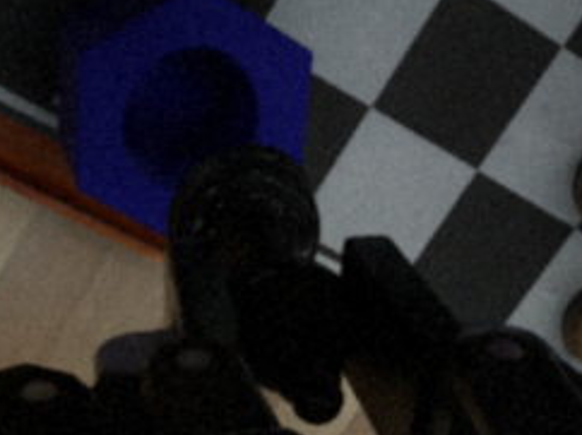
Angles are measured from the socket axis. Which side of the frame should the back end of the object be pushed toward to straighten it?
Right
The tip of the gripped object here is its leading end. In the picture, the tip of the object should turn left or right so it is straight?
left
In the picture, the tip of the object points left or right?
right
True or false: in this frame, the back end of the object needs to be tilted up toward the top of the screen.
True
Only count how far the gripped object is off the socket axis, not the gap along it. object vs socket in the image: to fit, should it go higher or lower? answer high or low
high
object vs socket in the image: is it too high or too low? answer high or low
low
